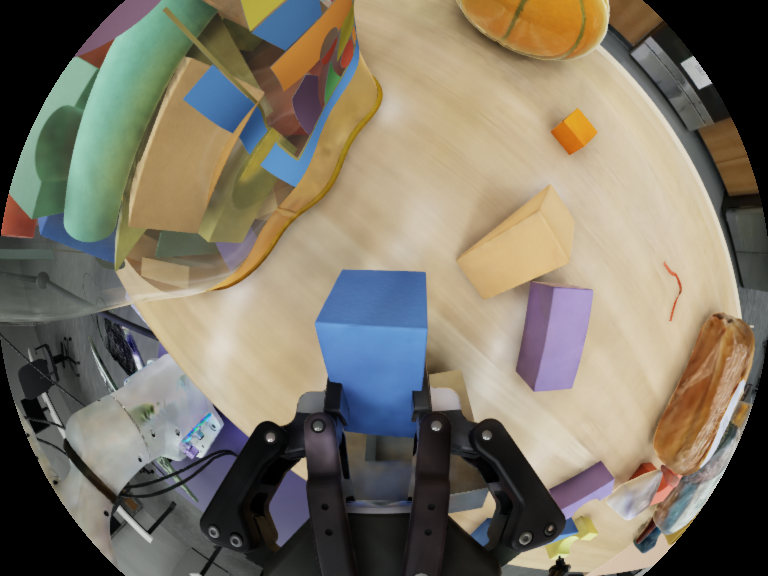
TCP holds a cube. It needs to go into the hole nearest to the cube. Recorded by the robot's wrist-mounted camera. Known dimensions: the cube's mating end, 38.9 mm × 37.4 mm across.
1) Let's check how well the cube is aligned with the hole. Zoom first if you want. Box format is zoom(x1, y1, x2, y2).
zoom(300, 220, 550, 470)
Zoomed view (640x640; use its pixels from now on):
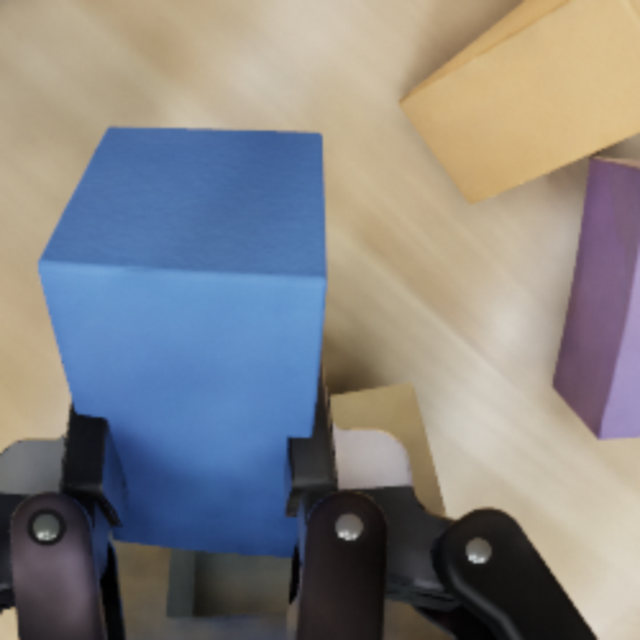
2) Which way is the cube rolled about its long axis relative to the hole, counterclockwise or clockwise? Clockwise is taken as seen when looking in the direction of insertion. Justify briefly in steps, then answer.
Across its leading end, its midline runs from (130, 468) to (299, 481)
Matched to the hole, that would run from (129, 475) to (299, 474)
So it's rolled about 6° clockwise
Answer: clockwise
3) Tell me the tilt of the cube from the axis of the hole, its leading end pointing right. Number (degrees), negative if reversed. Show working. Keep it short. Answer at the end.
Leading end at (213, 476)
50 mm back along its center line: (202, 313)
If it were straight, that would be at (154, 305)
The difference has a component of 43.9 px right
At about 5.89 px/mm, that's 43.9 / 5.89 = 7.5 mm
Its back end leans asin(7.5 / 50) = 9° that way, so its leading end points left
Answer: -9
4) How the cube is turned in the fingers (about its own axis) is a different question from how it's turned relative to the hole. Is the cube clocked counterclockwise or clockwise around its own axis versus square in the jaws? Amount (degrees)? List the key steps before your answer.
Across its leading end, its midline runs from (130, 468) to (299, 481)
Square in the fingers, that would run from (129, 477) to (298, 473)
So it's rolled about 7° clockwise
Answer: clockwise, 7°
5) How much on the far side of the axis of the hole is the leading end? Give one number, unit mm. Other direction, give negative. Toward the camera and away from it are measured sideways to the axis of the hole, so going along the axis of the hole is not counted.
6.1
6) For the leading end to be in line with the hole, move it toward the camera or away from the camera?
toward
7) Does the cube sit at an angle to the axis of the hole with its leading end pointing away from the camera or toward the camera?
away
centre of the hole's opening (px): (261, 530)
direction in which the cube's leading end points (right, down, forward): [0.04, 0.85, 0.52]
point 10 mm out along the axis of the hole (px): (254, 507)
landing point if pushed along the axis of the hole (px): (229, 518)
